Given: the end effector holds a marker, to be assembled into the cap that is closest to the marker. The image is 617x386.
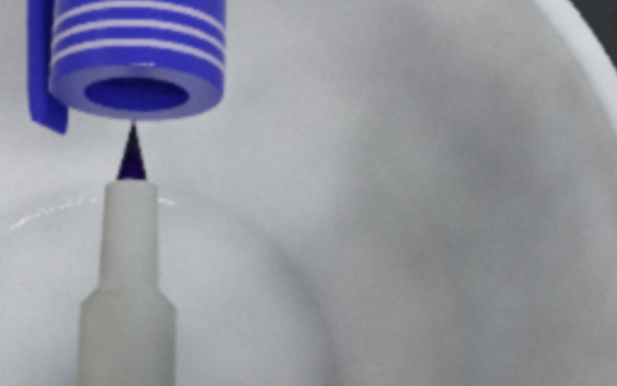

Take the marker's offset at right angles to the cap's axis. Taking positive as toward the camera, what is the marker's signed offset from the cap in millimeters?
-3.0 mm
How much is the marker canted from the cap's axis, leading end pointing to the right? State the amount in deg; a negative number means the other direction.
-1
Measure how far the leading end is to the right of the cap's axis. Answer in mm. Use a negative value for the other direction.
-0.2
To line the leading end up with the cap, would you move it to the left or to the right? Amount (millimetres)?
right, 0.2 mm
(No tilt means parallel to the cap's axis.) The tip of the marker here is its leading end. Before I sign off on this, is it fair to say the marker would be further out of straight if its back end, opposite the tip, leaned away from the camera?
No
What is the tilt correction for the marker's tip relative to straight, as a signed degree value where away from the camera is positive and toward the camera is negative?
-5°
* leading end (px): [133, 117]
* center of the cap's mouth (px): [136, 94]
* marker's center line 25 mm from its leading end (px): [127, 346]
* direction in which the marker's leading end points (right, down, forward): [0.03, -0.97, 0.25]
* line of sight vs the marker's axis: 67°
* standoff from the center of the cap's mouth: 1.5 mm
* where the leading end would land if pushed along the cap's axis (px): [134, 103]
